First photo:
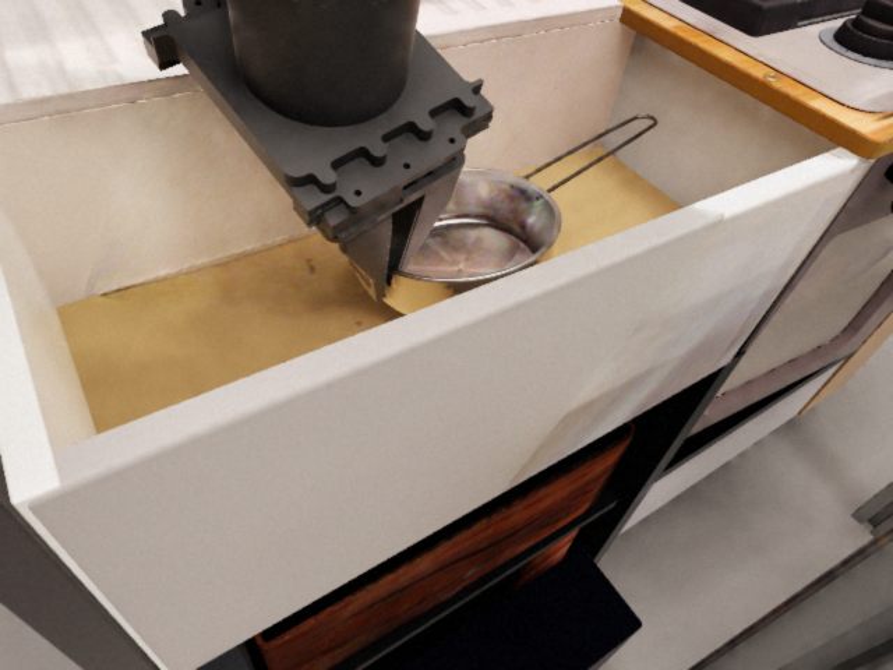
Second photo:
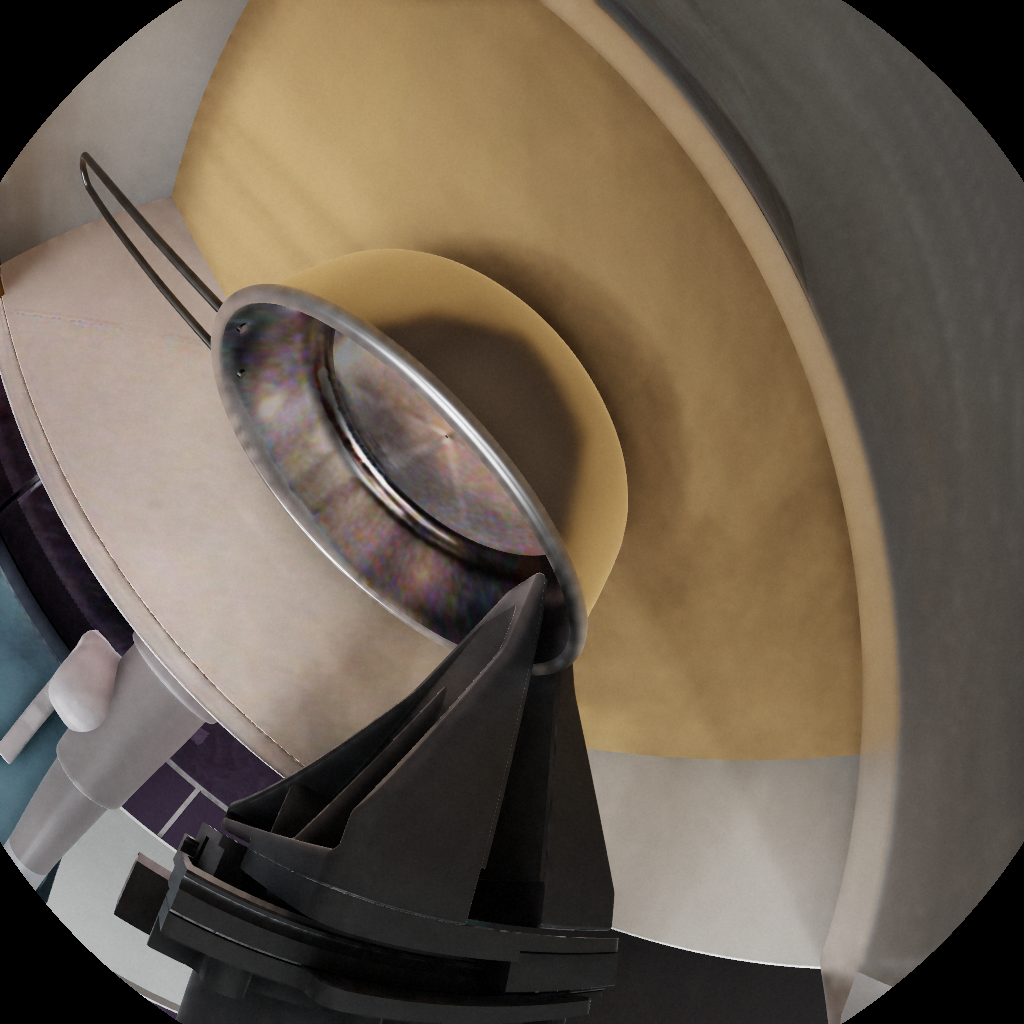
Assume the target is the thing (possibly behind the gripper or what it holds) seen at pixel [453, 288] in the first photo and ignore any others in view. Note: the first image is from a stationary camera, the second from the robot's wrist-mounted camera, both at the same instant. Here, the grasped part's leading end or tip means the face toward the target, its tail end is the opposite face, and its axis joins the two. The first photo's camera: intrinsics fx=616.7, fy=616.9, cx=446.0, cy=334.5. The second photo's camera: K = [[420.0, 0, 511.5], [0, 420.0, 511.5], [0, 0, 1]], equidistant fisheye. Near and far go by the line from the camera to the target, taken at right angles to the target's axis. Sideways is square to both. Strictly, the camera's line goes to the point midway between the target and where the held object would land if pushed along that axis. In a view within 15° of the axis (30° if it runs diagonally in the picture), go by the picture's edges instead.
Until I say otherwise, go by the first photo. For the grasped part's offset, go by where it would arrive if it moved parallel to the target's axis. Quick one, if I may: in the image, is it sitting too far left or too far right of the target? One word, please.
right
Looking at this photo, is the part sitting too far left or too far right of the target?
It's sitting too far right.
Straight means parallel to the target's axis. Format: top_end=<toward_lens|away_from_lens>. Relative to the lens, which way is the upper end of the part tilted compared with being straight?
top_end=away_from_lens
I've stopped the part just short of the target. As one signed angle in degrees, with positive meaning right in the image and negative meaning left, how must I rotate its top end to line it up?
9°
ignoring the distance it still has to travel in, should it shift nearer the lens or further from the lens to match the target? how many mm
nearer the lens, 1.8 mm
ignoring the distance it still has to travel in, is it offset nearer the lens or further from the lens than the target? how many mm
further from the lens, 1.8 mm
